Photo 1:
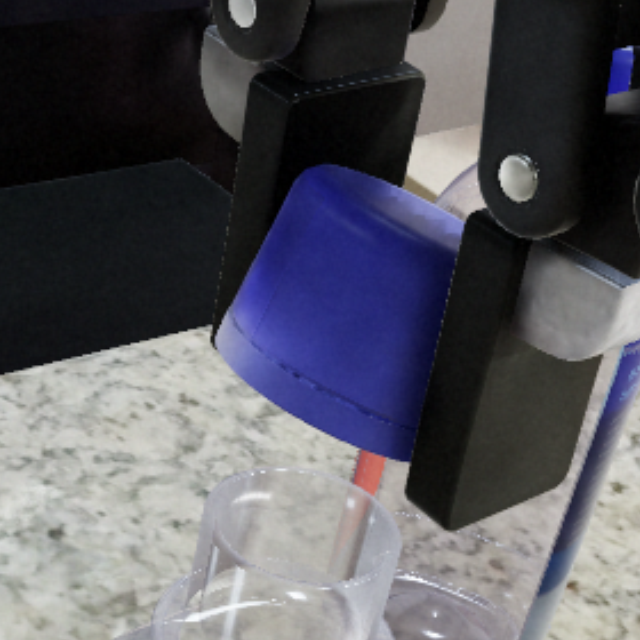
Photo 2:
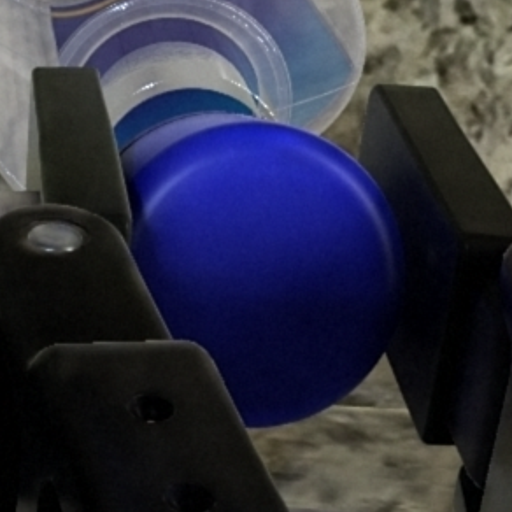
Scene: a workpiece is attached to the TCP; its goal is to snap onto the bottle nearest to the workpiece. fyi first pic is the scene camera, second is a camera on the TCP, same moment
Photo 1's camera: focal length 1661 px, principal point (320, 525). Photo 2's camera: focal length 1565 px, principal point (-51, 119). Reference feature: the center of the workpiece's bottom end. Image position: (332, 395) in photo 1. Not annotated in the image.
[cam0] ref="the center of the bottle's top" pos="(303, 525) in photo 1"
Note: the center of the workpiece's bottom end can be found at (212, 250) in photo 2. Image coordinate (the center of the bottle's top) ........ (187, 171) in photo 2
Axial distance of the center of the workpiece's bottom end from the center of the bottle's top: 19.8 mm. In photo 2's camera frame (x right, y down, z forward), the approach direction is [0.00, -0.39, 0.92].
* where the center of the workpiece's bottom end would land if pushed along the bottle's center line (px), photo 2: (187, 175)

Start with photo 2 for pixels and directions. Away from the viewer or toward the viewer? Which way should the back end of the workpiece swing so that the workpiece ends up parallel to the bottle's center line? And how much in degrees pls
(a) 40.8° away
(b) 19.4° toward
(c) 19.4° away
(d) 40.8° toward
c

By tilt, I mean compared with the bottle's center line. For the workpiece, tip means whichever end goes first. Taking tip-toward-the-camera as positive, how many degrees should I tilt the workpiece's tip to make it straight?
19.4 degrees
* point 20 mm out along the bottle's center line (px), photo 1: (335, 392)
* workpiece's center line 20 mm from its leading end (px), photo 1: (411, 244)
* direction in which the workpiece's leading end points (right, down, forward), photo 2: [-0.01, -0.03, 1.00]
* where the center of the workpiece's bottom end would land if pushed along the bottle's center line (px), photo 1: (300, 527)
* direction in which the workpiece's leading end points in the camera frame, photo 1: [-0.45, 0.83, 0.34]
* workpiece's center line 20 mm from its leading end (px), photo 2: (250, 274)
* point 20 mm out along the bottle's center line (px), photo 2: (212, 247)

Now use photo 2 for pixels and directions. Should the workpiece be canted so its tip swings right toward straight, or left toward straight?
Right

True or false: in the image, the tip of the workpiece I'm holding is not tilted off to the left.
False

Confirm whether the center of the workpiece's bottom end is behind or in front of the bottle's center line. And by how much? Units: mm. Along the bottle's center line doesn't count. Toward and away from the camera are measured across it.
behind, 1 mm

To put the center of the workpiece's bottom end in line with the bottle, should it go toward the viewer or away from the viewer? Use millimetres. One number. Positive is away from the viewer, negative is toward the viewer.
-1
